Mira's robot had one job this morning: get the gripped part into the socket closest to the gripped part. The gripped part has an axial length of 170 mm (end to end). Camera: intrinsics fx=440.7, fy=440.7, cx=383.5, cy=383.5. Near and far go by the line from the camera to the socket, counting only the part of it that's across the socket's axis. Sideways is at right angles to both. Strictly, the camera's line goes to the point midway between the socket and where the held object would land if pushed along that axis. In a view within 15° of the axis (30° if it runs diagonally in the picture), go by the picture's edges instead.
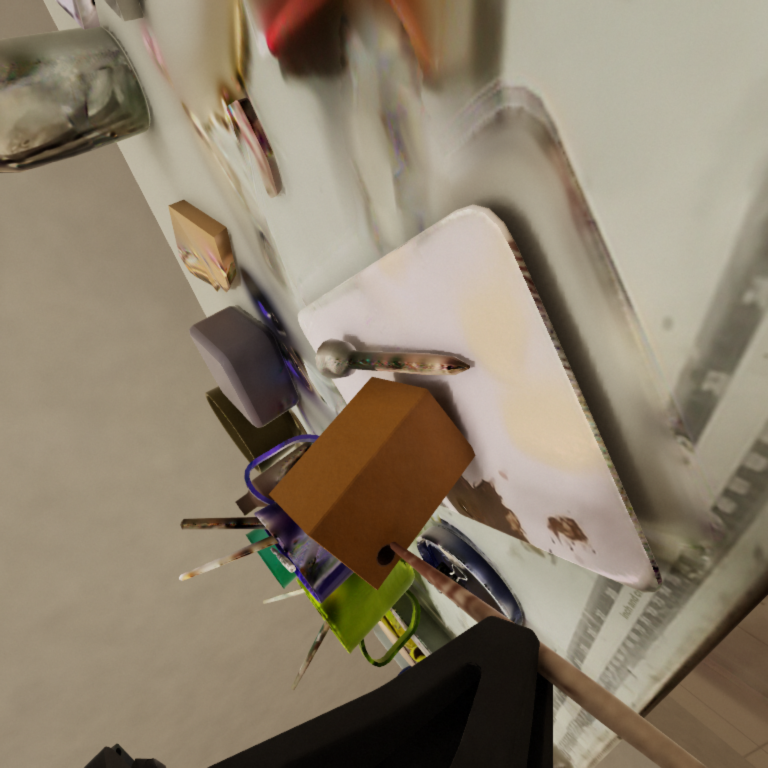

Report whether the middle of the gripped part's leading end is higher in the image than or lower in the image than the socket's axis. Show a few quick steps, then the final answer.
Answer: Leading end at (391, 544), socket at (386, 555)
Gap along the axis ≈ 1.5 mm
Pushed straight in, it lands at (389, 542)
Its miss has a component of 12.2 px up in the image
Scale that way ≈ 2.55 px/mm
Offset = 12.2 / 2.55 = 4.8 mm
Answer: higher

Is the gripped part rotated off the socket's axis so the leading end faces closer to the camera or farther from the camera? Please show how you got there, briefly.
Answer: Leading end at (391, 544)
50 mm back along its center line: (462, 598)
If it were straight, that would be at (480, 613)
The difference has a component of 20.8 px closer to the camera
At about 2.08 px/mm, that's 20.8 / 2.08 = 10.0 mm
Its tail end leans asin(10.0 / 50) = 12° that way, so its leading end points farther from the camera
Answer: farther

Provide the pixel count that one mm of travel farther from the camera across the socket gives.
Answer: 1.8

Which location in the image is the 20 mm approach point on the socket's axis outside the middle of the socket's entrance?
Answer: (415, 579)

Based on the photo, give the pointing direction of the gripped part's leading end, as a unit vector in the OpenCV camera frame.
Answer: [-0.41, 0.00, 0.91]

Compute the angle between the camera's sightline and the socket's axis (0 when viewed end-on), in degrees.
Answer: 43

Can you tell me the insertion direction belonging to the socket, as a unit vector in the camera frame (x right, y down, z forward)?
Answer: [-0.54, -0.13, 0.83]

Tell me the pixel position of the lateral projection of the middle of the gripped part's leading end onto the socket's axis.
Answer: (388, 557)

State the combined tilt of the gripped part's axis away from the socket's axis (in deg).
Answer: 12
